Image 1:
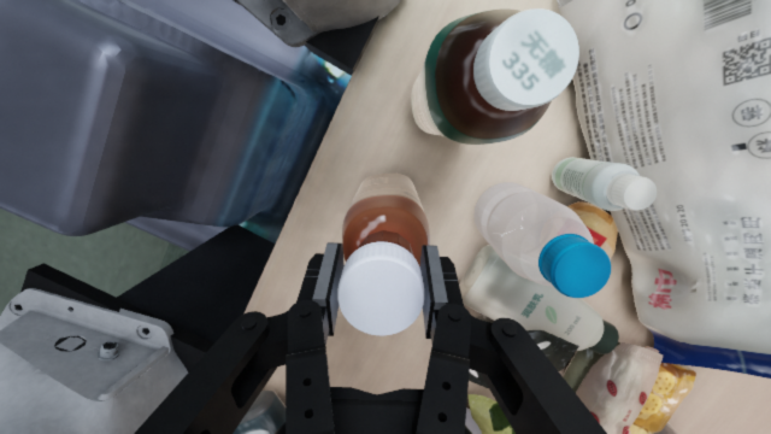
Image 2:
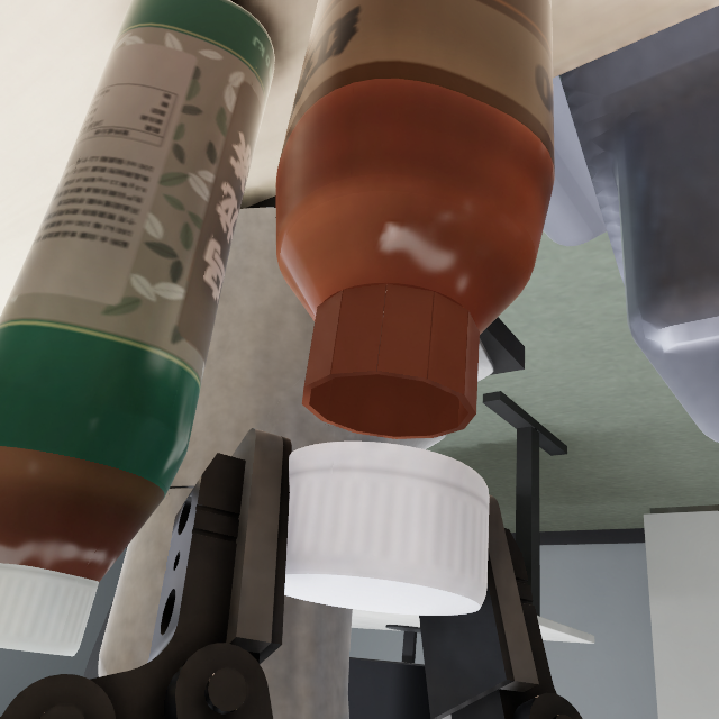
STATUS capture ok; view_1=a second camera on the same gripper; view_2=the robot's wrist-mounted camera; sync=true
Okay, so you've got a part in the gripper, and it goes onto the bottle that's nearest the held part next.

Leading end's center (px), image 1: (381, 277)
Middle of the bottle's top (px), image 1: (384, 269)
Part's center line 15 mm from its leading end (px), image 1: (381, 292)
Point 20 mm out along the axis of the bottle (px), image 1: (383, 286)
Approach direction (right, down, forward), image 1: [0.02, -0.25, 0.97]
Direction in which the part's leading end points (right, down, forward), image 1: [0.01, -0.28, 0.96]
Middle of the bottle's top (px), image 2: (387, 408)
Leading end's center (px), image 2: (381, 477)
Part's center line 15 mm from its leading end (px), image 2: (373, 561)
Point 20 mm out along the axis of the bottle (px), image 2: (376, 513)
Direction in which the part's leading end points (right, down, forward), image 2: [0.11, -0.88, 0.46]
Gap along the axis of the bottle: 13.0 mm
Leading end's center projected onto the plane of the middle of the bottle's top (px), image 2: (388, 412)
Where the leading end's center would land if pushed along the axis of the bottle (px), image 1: (382, 267)
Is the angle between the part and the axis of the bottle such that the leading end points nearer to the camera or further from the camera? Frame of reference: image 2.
Further
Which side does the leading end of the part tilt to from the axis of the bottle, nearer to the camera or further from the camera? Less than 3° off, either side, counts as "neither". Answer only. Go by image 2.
neither
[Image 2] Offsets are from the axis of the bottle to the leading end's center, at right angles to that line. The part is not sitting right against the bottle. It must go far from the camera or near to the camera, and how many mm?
Near to the camera, by 1.7 mm.
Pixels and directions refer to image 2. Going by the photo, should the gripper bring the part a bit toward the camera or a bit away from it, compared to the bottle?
A bit toward the camera, 1.7 mm.
